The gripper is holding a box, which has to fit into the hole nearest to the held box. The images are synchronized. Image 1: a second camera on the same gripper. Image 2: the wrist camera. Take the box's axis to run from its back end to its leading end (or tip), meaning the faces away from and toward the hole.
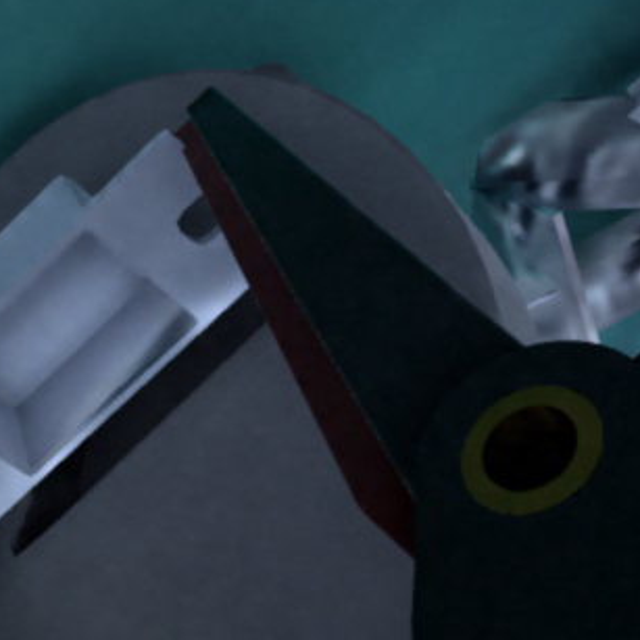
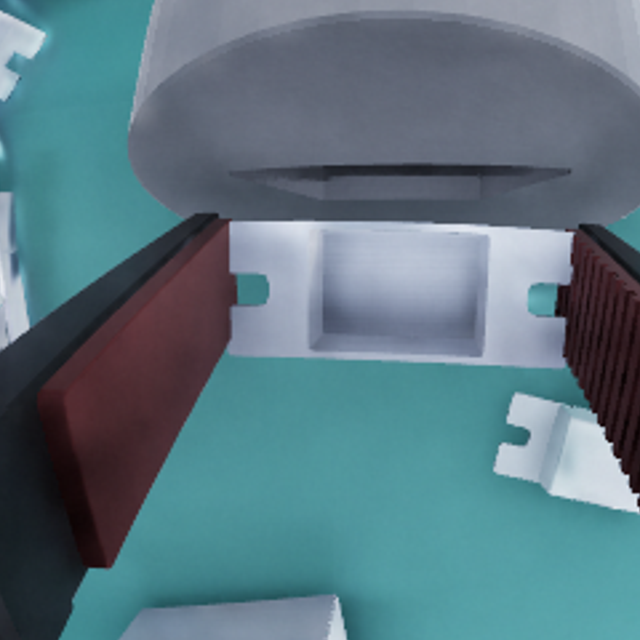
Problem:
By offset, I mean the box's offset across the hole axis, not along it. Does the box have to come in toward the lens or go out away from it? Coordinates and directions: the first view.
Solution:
out
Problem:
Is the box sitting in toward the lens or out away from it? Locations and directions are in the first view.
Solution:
in
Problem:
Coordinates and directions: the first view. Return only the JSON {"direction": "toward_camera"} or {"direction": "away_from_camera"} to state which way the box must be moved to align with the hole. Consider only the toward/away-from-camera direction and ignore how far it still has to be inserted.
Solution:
{"direction": "away_from_camera"}
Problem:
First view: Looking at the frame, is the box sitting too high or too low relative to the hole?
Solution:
Too low
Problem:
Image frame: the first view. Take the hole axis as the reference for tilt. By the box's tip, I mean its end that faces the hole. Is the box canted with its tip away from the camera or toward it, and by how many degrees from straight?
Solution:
Tip toward the camera, 21°
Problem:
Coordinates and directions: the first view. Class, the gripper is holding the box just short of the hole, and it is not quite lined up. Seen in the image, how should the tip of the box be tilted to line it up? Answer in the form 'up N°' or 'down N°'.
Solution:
up 15°
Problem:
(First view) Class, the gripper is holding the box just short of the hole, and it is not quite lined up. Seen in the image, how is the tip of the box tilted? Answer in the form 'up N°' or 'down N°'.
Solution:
down 15°
